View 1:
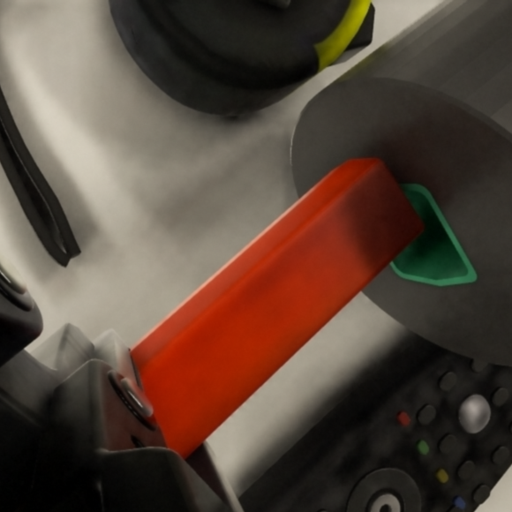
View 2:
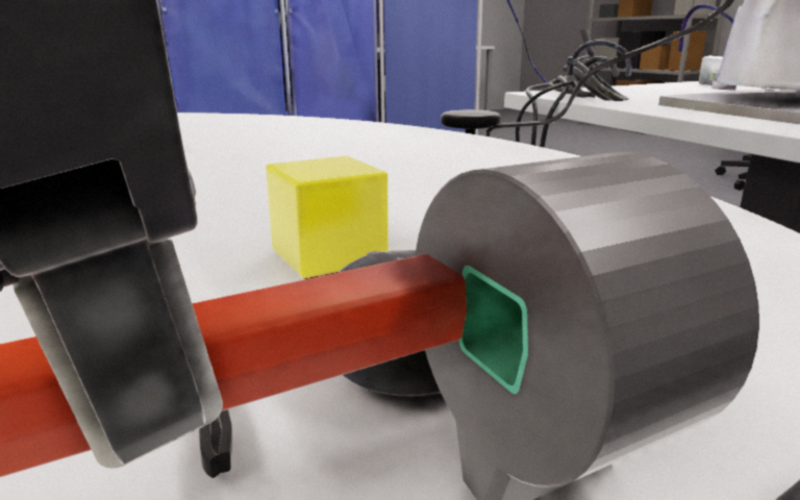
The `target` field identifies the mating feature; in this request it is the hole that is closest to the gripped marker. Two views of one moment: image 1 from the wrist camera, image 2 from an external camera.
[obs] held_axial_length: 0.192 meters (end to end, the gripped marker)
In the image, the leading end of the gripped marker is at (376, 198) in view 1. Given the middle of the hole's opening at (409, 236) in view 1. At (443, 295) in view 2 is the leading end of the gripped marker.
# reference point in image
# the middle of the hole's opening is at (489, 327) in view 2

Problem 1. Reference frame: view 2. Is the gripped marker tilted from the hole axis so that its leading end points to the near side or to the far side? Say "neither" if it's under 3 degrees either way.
neither

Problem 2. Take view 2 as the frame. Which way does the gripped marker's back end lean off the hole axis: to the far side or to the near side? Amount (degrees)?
Near side, 2 degrees

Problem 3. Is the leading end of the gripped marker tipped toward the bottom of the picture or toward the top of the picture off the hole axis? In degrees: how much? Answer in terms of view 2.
Up, 1 degree

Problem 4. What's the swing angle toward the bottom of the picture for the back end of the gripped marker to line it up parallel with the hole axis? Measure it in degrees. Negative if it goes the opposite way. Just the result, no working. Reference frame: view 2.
-1

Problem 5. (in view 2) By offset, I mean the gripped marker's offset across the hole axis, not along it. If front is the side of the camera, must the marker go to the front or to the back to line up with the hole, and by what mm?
To the front, 8.9 mm.

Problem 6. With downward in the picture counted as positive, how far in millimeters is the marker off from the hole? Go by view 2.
-10.1 mm
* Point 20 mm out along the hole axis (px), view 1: (345, 292)
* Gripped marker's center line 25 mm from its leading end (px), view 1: (290, 276)
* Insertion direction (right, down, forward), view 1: [0.77, -0.61, 0.20]
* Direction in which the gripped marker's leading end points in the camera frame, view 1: [0.74, -0.64, 0.19]
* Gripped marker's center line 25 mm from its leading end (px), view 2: (351, 318)
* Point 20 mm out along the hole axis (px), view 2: (415, 347)
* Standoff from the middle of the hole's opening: 4.9 mm
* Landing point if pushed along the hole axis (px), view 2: (459, 291)
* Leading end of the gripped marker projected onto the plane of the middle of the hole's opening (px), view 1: (392, 184)
